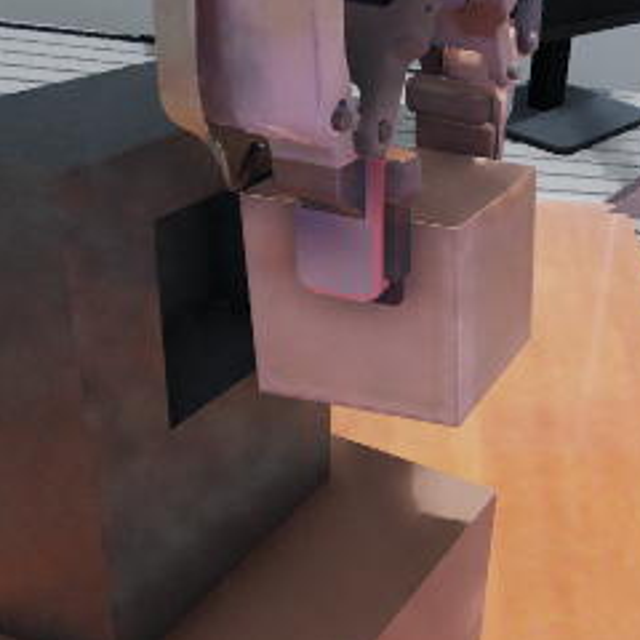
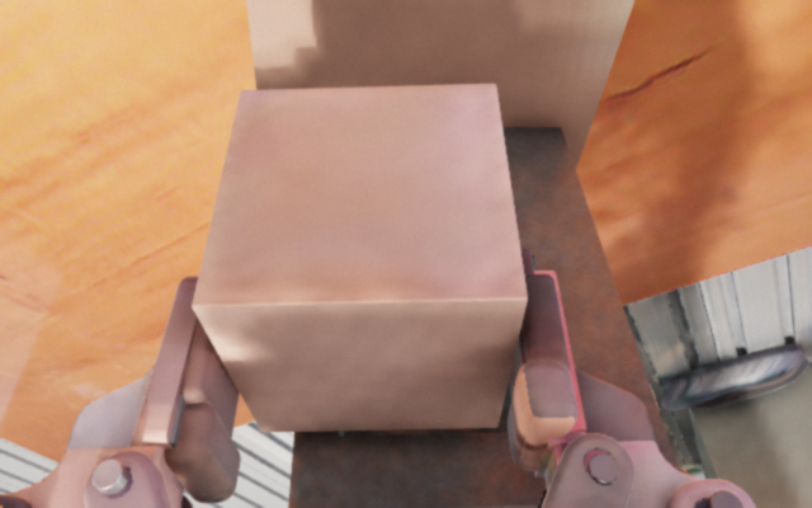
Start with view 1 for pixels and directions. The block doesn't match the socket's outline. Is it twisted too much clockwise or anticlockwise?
clockwise
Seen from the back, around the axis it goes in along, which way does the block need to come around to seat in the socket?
Counterclockwise
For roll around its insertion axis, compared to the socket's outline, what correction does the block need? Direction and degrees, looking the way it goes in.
Counterclockwise 2°
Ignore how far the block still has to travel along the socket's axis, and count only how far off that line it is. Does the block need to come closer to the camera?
Yes.
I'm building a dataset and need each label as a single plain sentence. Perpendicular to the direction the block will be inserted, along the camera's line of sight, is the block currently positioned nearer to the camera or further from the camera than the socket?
It is positioned further from the camera.
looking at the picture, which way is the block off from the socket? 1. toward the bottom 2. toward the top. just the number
2
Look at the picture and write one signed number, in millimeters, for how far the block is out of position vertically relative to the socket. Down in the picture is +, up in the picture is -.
-12 mm
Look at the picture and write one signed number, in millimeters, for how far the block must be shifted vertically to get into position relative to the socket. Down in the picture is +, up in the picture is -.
+12 mm
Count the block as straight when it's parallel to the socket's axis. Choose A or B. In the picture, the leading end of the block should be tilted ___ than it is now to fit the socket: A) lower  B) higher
B
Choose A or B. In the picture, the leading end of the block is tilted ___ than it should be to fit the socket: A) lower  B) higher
A
